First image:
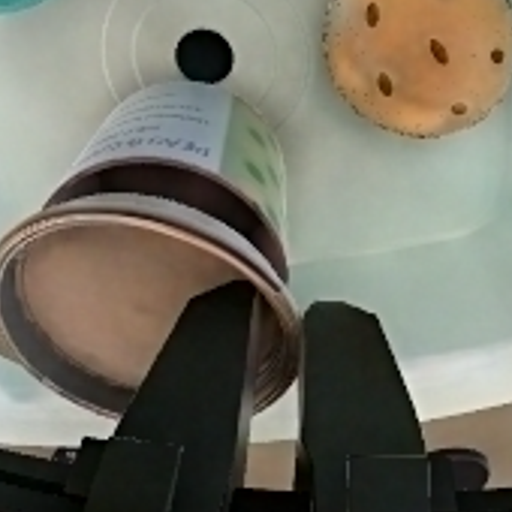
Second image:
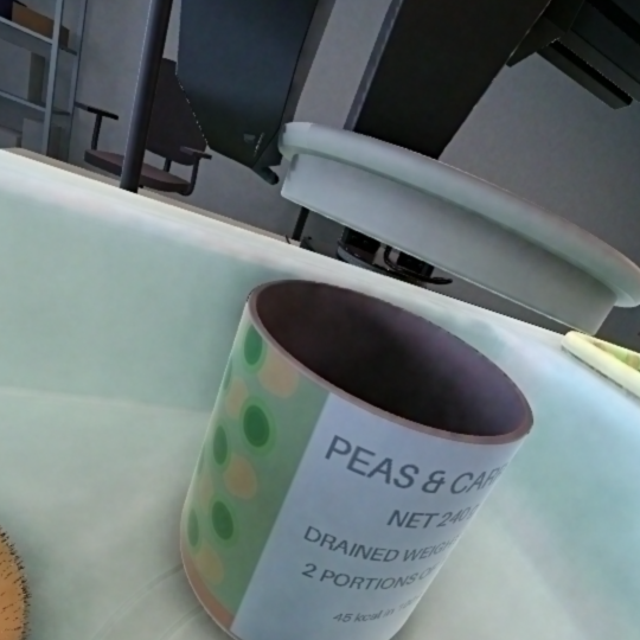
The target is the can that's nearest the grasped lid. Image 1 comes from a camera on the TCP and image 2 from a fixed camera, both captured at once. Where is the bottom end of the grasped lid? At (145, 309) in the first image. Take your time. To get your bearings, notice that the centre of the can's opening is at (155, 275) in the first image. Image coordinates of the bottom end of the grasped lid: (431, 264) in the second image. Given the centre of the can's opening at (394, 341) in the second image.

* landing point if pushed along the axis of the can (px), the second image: (391, 349)

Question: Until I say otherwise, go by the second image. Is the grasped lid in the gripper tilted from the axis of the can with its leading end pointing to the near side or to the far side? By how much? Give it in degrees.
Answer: near side, 6°
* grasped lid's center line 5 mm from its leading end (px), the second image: (443, 238)
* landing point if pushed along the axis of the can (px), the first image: (161, 258)

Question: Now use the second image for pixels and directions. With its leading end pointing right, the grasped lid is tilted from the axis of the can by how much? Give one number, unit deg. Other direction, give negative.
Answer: 0
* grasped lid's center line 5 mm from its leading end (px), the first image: (140, 327)
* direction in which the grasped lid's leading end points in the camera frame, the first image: [0.16, -0.55, 0.82]
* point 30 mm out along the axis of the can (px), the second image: (457, 206)
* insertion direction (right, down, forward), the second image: [-0.38, 0.87, 0.32]
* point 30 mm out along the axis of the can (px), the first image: (128, 365)

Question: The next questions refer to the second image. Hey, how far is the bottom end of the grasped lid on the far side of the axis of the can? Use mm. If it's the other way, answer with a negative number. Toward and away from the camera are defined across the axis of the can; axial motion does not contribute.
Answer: -6

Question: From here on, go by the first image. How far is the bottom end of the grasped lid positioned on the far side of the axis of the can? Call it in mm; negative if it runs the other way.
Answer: -6
